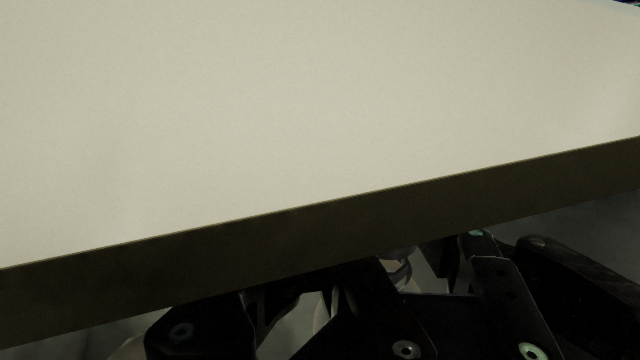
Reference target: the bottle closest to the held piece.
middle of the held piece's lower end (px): (385, 237)
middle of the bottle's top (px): (383, 255)
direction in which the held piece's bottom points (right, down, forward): [0.00, 0.83, 0.56]
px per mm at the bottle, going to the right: 2.3
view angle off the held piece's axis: 48°
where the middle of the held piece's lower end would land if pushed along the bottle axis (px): (384, 246)

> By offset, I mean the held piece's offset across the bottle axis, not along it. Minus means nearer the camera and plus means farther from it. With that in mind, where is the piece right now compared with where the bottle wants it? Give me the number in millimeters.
+5.2 mm

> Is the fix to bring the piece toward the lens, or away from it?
Toward the lens, 5.2 mm.

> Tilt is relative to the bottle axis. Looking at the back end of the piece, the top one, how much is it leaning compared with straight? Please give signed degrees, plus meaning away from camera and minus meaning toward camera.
+4°
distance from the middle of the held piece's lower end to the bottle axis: 5.2 mm
